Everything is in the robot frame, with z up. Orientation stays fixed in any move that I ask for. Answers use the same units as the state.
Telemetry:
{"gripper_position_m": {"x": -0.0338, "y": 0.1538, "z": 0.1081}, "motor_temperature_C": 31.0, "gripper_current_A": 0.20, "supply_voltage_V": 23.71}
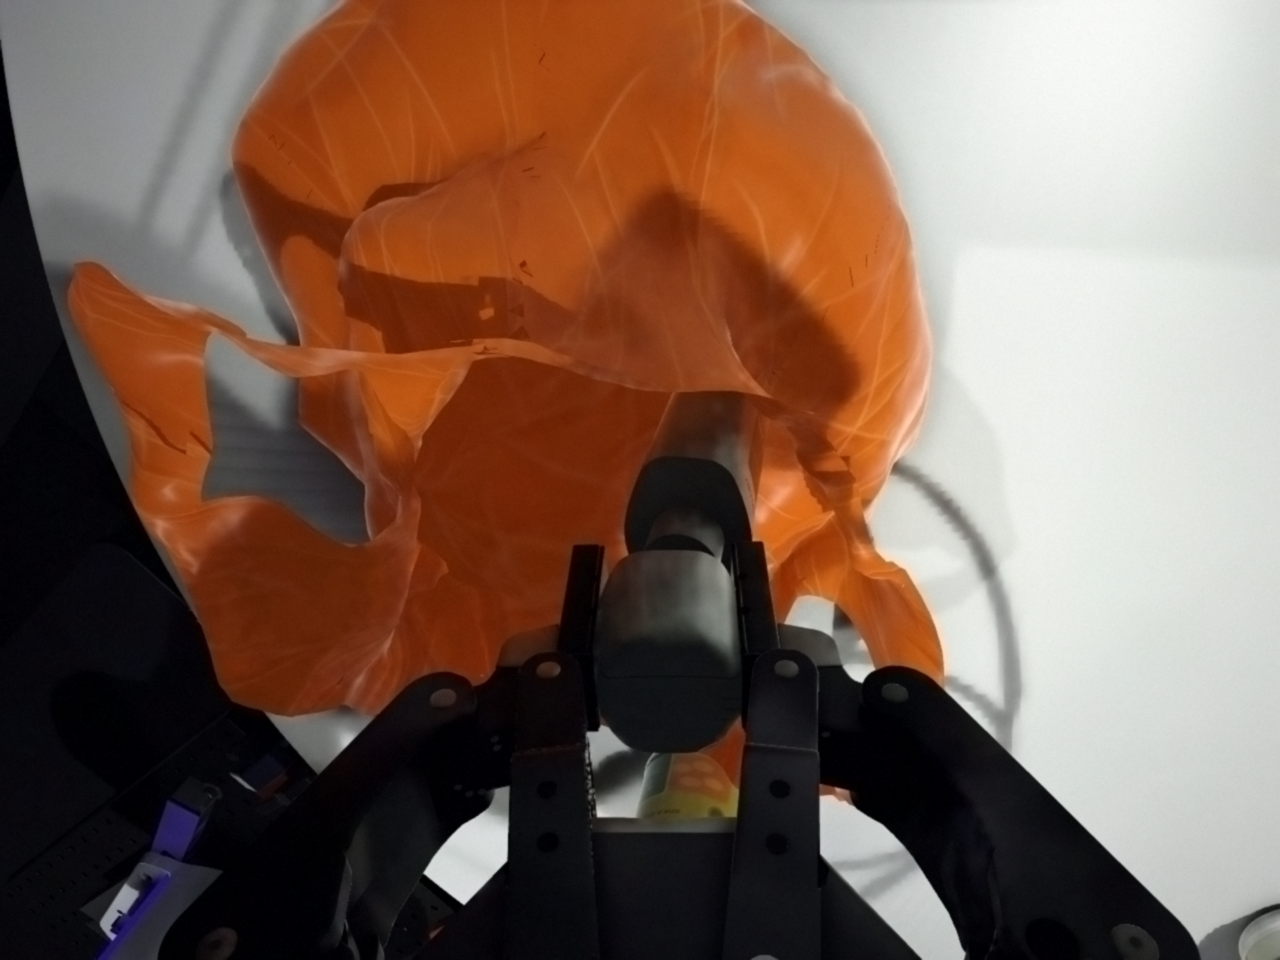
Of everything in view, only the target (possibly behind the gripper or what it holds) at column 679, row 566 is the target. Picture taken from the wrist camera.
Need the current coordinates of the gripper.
{"x": -0.0338, "y": 0.1538, "z": 0.1081}
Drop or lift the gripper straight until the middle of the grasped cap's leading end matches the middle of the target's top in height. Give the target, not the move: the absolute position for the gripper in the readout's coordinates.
{"x": -0.0338, "y": 0.1538, "z": 0.0935}
